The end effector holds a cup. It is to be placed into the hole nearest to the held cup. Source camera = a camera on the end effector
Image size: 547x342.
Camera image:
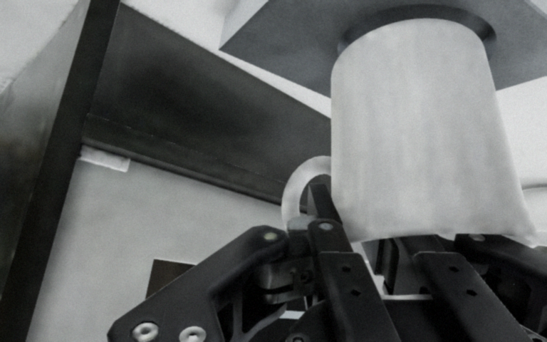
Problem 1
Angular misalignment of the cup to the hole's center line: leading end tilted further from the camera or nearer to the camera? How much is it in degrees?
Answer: 4 deg further
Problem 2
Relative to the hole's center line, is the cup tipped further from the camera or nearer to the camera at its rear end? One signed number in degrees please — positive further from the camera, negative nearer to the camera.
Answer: -4
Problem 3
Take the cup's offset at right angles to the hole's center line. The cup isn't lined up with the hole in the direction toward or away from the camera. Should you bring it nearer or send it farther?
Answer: Farther
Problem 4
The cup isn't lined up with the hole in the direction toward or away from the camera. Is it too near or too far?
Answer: Too near
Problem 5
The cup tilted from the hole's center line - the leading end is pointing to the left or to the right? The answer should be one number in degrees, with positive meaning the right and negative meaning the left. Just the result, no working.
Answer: -10
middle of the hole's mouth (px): (412, 53)
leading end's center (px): (402, 63)
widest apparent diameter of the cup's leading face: 146 px
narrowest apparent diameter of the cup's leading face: 78 px
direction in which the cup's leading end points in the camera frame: [0.01, -0.94, 0.35]
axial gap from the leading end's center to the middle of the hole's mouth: 8.2 mm
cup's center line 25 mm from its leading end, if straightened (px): (398, 116)
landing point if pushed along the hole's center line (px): (404, 47)
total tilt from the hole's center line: 10 deg
